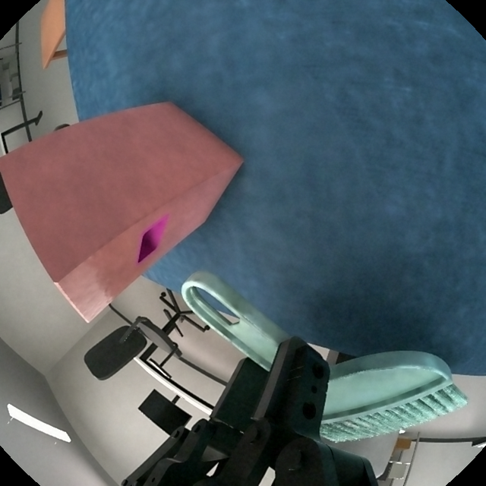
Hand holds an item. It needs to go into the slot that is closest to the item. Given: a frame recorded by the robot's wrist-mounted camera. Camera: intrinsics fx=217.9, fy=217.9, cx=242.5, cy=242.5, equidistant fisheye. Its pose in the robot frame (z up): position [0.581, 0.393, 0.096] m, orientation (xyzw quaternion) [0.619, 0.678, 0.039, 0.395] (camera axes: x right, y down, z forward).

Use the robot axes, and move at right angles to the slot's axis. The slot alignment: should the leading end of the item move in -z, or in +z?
+z
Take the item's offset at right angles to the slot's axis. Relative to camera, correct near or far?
Near
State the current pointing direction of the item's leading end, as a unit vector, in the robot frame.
[-0.61, -0.79, 0.02]
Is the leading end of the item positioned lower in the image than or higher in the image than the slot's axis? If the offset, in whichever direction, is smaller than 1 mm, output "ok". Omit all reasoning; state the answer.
ok
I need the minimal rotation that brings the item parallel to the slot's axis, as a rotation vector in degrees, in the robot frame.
[1, -1, -1]
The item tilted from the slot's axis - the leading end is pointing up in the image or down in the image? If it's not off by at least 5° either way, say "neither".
neither
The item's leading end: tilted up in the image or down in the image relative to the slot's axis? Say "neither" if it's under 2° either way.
neither
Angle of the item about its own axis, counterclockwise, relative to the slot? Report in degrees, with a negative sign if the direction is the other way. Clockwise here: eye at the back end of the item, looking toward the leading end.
-12
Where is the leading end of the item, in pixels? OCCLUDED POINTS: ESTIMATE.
[187, 279]
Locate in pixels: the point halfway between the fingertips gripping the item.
[276, 370]
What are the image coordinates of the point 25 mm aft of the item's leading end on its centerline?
[231, 316]
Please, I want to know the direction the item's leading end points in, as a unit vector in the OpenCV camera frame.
[-0.75, -0.66, -0.02]
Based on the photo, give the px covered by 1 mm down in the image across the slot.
2.4
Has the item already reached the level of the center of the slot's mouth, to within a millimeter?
No
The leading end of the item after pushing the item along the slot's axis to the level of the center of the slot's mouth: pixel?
[153, 245]
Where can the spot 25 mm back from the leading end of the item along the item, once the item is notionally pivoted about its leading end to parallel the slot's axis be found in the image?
[230, 317]
